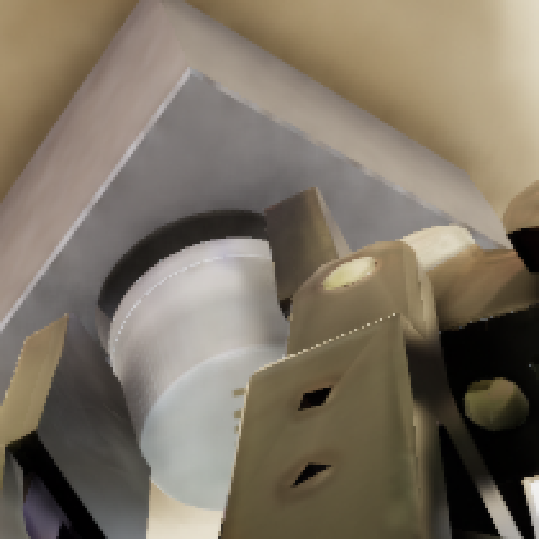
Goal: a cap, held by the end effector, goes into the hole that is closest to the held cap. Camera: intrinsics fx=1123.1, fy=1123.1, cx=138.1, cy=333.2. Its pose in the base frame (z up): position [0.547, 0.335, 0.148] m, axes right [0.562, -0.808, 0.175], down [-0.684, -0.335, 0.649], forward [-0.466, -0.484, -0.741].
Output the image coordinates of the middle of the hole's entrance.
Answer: (207, 303)
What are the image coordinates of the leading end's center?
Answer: (218, 331)
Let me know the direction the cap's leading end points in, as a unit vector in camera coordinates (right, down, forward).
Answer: [-0.15, -0.61, 0.78]
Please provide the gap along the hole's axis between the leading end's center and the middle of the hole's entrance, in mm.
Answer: 5.2 mm
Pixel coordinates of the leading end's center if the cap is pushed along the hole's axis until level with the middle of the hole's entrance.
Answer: (210, 308)
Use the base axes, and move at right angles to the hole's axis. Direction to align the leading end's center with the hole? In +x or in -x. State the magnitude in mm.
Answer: +x, 0.5 mm
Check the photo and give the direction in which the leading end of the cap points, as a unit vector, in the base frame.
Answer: [-0.03, -0.05, -1.00]
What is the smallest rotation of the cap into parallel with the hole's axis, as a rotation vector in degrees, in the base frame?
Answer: [3, -2, 0]
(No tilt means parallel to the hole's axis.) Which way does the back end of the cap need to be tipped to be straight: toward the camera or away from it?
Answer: The back end needs to be tipped away from the camera.
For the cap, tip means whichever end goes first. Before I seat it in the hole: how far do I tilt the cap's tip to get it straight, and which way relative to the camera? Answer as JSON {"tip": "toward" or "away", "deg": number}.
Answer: {"tip": "toward", "deg": 3}
